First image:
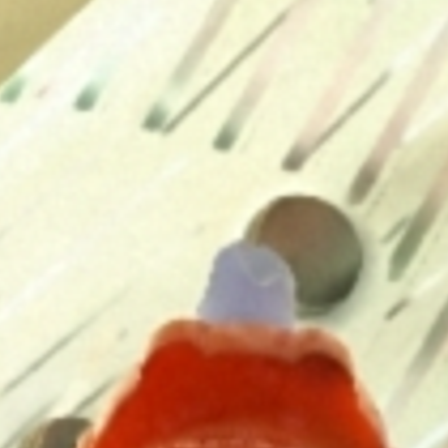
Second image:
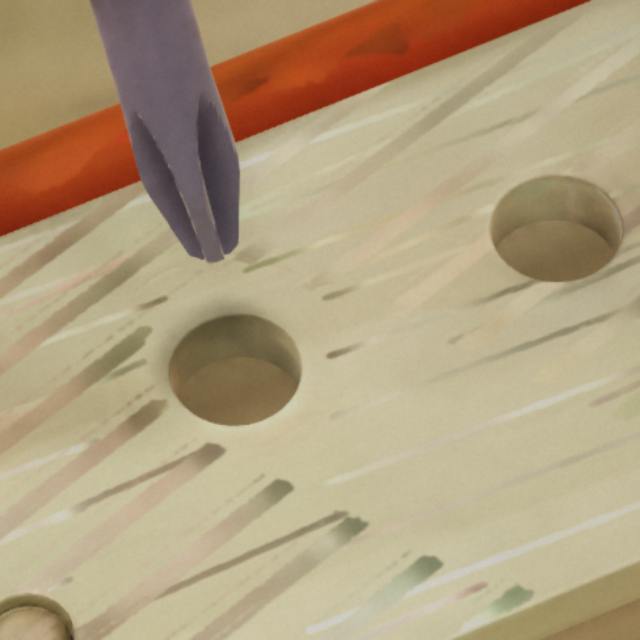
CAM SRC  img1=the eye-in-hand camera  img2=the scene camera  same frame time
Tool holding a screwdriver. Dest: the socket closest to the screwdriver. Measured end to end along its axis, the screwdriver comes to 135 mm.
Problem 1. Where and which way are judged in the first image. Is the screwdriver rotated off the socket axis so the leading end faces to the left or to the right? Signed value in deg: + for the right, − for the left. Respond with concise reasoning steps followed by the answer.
Leading end at [246, 259]
50 mm back along its center line: [243, 439]
If it were straight, that would be at [108, 331]
The difference has a component of 128.9 px to the right
At about 11.89 px/mm, that's 128.9 / 11.89 = 10.8 mm
Its tail end leans asin(10.8 / 50) = 12° that way, so its leading end points to the left
Answer: -12
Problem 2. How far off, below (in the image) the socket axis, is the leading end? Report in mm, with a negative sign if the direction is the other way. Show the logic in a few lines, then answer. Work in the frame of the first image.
Leading end at [246, 259], socket at [299, 255]
Gap along the axis ≈ 27.2 mm
Pushed straight in, it lands at [297, 233]
Its miss has a component of 22.0 px toward the top of the picture
Scale that way ≈ 8.38 px/mm
Offset = 22.0 / 8.38 = 2.6 mm
Answer: -2.6
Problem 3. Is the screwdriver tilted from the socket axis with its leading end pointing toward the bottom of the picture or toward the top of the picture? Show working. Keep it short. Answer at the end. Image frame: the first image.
Leading end at [246, 259]
50 mm back along its center line: [243, 439]
If it were straight, that would be at [108, 331]
The difference has a component of 105.4 px toward the bottom of the picture
At about 12.66 px/mm, that's 105.4 / 12.66 = 8.3 mm
Its tail end leans asin(8.3 / 50) = 10° that way, so its leading end points toward the top of the picture
Answer: up
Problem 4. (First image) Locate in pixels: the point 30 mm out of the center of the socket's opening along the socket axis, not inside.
[243, 288]
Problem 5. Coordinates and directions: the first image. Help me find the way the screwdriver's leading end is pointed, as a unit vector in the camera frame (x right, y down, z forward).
[0.04, -0.05, 1.00]
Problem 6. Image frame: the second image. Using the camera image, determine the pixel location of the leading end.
[214, 251]
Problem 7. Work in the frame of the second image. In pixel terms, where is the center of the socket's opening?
[235, 369]
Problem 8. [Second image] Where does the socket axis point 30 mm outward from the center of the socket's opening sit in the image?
[218, 215]
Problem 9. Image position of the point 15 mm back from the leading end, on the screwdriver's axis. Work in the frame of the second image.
[182, 143]
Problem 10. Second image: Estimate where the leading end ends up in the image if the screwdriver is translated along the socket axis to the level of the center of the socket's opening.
[230, 388]
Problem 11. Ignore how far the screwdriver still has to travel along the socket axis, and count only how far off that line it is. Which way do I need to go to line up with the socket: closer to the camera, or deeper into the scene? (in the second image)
Deeper into the scene.
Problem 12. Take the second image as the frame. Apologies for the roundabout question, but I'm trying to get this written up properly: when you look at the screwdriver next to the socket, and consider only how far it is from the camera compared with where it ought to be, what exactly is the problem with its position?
It's too close to the camera
